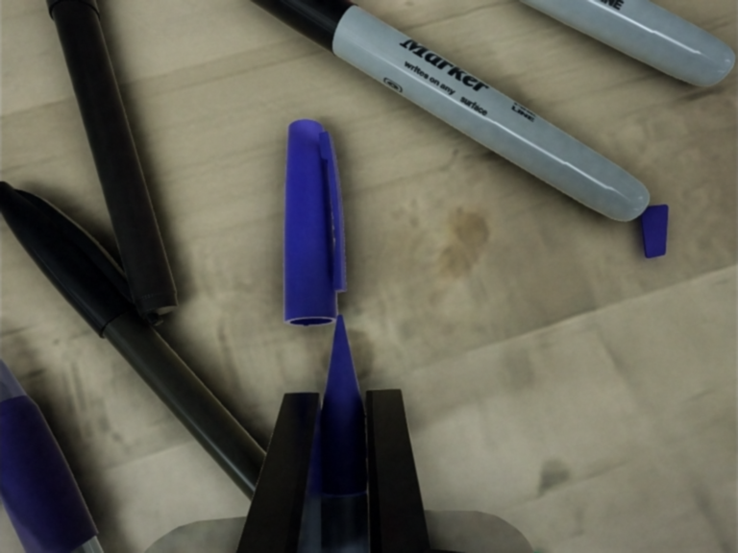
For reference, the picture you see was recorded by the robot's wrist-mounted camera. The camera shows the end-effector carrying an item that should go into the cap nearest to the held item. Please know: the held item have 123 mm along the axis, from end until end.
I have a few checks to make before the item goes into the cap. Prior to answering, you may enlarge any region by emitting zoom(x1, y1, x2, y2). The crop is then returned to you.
zoom(250, 260, 450, 460)
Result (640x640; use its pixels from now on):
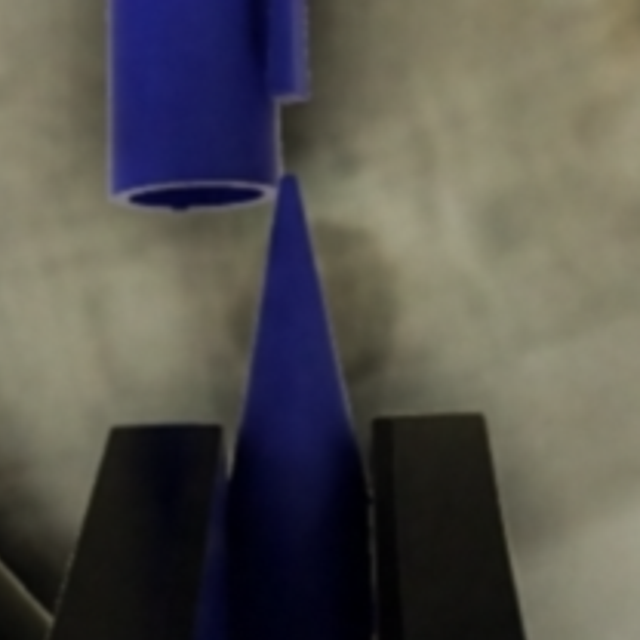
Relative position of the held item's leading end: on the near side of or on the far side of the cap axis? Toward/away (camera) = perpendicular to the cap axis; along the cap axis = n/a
Near side
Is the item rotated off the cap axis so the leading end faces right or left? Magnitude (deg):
Right, 0.9°
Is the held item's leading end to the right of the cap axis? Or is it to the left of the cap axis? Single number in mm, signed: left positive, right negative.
-6.0
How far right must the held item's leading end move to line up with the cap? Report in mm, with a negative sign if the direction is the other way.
-6.0
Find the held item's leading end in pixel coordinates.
[288, 174]
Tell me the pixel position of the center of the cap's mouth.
[196, 196]
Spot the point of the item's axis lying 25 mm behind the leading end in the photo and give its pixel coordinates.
[300, 602]
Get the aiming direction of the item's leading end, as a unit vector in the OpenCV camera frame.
[-0.05, -0.97, 0.25]
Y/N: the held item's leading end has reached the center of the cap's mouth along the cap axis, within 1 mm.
Yes
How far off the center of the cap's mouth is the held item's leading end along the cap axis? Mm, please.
0.4 mm
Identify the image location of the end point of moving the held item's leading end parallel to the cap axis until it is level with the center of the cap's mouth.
[288, 168]
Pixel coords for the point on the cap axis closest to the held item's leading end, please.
[196, 202]
